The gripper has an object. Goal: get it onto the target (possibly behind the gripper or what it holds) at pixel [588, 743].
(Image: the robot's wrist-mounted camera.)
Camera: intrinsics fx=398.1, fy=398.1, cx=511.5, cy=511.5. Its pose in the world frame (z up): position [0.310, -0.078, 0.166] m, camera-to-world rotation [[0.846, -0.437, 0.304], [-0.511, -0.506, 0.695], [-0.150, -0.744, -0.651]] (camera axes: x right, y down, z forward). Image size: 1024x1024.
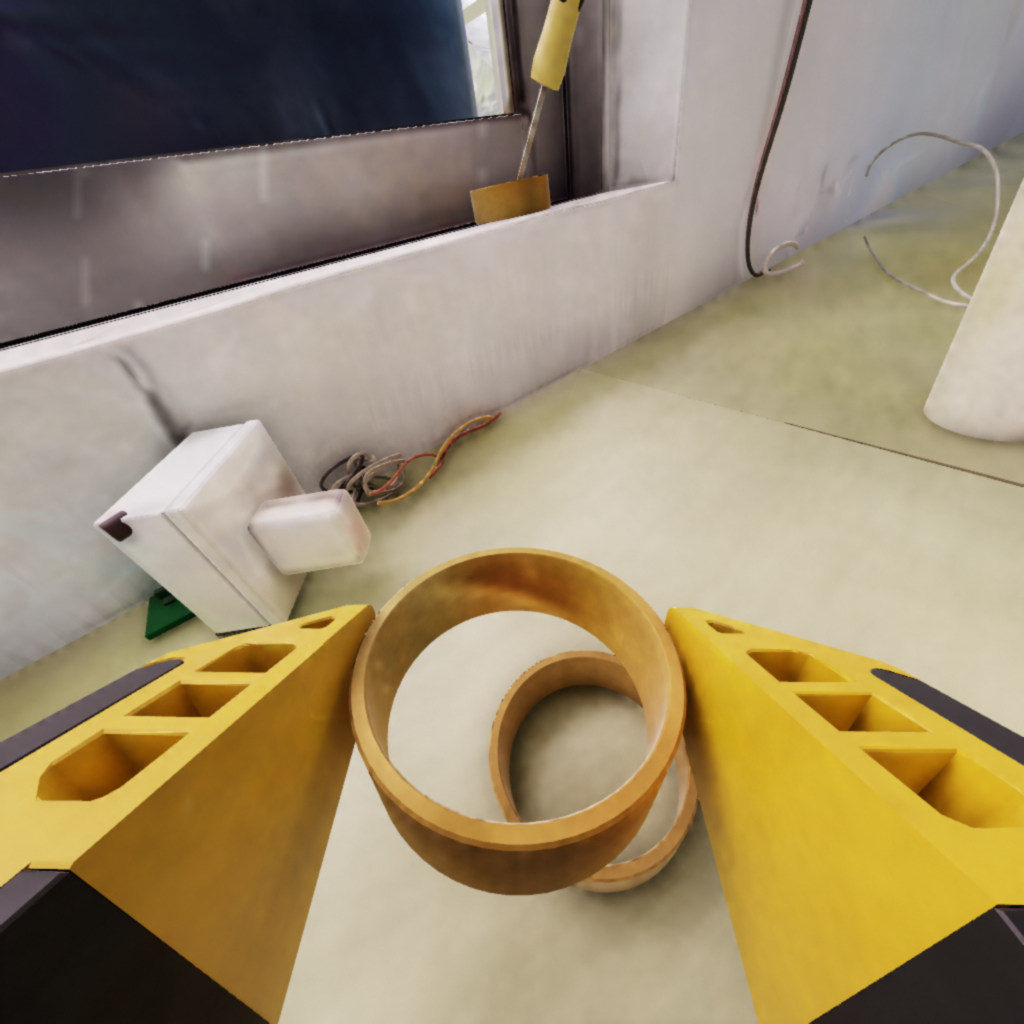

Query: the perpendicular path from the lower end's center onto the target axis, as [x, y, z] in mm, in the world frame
[17.6, -4.4, 0.0]
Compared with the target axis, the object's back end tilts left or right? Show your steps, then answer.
Lower end at (516, 707)
20 mm back along its center line: (516, 657)
If it were straight, that would be at (503, 668)
The difference has a component of 14.1 px right
At about 4.62 px/mm, that's 14.1 / 4.62 = 3.1 mm
Its back end leans asin(3.1 / 20) = 9° that way, so its lower end points left
Answer: right
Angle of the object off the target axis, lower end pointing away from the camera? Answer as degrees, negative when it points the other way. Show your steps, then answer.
Lower end at (516, 707)
20 mm back along its center line: (516, 657)
If it were straight, that would be at (503, 668)
The difference has a component of 9.1 px away from the camera
At about 4.32 px/mm, that's 9.1 / 4.32 = 2.1 mm
Its back end leans asin(2.1 / 20) = 6° that way, so its lower end points towards the camera
Answer: -6
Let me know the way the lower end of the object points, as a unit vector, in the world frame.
[-0.18, -0.03, -0.98]
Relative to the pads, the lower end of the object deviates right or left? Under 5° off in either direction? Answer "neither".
neither
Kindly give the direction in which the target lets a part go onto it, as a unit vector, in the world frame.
[0.00, 0.00, -1.00]
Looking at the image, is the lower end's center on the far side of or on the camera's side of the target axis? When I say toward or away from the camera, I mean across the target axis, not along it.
camera's side
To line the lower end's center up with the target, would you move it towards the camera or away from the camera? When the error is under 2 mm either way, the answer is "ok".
away
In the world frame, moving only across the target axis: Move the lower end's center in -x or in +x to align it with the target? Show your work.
Move right ≈ 17.9 mm, along [0.91, -0.41, 0.00]
Move away from the camera ≈ 3.3 mm, along [0.41, 0.91, 0.00]
x: 17.9 × 0.91 + 3.3 × 0.41 = 17.6 mm
Answer: +x
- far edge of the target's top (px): (566, 650)
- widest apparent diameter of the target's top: 238 px
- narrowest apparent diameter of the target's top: 206 px
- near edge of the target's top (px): (622, 881)
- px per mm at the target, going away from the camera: 3.5
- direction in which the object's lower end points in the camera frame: [0.01, 0.83, 0.56]
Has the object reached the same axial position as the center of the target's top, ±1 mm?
no
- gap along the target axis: 42.9 mm
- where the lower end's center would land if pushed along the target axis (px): (536, 765)
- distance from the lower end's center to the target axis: 18.2 mm
